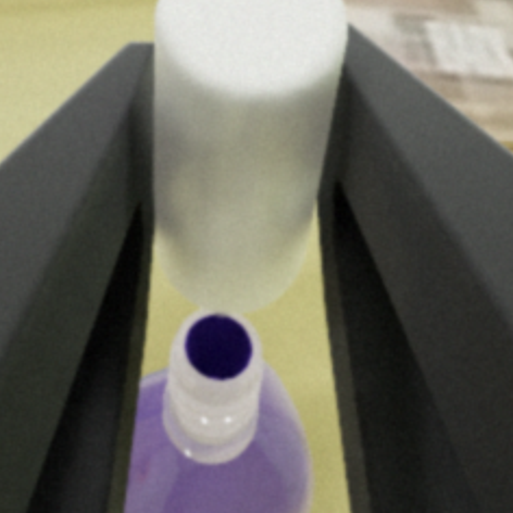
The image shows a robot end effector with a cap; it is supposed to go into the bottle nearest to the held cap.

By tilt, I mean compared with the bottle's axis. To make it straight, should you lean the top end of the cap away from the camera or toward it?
away

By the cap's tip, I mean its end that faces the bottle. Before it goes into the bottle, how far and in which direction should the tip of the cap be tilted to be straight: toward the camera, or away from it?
24° toward the camera

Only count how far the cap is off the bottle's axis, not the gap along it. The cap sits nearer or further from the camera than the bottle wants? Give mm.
Further, 3.2 mm.
